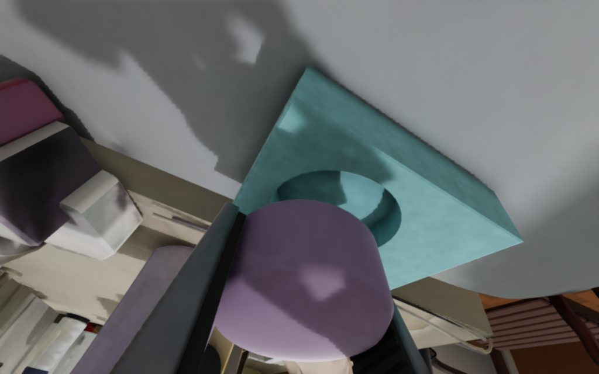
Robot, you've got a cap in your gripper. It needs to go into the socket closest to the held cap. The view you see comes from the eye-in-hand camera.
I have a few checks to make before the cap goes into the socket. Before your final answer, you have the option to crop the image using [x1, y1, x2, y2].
[130, 10, 450, 330]
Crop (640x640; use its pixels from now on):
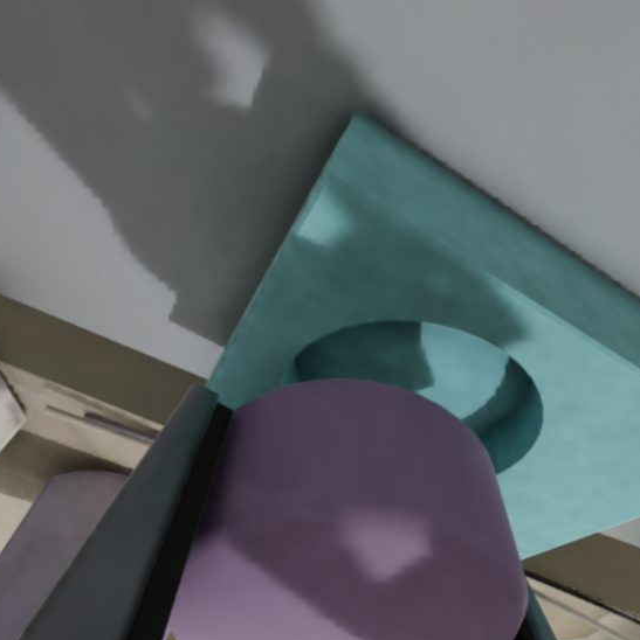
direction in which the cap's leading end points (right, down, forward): [0.05, -0.57, 0.82]
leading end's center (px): (344,488)
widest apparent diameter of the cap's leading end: 291 px
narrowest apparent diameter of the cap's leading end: 193 px
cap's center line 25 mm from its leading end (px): (337,623)
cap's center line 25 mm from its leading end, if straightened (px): (318,631)
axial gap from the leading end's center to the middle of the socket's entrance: 19.2 mm

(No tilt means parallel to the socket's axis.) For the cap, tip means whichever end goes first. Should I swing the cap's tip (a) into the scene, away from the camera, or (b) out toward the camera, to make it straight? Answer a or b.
b

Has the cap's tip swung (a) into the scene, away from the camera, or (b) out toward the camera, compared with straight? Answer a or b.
a
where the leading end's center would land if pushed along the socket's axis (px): (358,412)
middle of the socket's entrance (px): (404,420)

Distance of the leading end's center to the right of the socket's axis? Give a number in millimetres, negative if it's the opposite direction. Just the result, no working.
-10.1

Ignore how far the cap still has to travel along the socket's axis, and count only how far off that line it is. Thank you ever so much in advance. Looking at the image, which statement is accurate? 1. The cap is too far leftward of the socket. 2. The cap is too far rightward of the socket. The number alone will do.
1
